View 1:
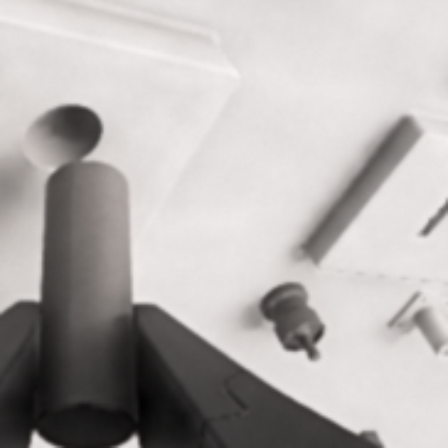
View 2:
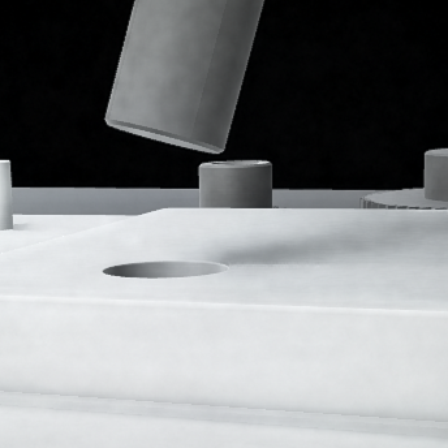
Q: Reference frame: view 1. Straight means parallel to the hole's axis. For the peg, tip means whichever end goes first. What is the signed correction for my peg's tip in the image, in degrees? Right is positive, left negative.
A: -17°
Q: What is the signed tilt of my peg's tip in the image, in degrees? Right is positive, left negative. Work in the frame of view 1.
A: 17°
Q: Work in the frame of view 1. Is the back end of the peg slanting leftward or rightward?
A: It slants leftward.
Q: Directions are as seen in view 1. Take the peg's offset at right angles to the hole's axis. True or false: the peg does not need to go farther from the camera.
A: False
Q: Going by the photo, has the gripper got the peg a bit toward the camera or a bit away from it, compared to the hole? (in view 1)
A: A bit toward the camera, 2.3 mm.
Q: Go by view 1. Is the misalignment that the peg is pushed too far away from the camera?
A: No
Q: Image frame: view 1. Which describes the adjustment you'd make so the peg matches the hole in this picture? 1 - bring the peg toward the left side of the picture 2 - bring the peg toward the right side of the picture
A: 1
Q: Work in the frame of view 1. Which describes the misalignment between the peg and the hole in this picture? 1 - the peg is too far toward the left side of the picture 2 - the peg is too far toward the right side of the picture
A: 2
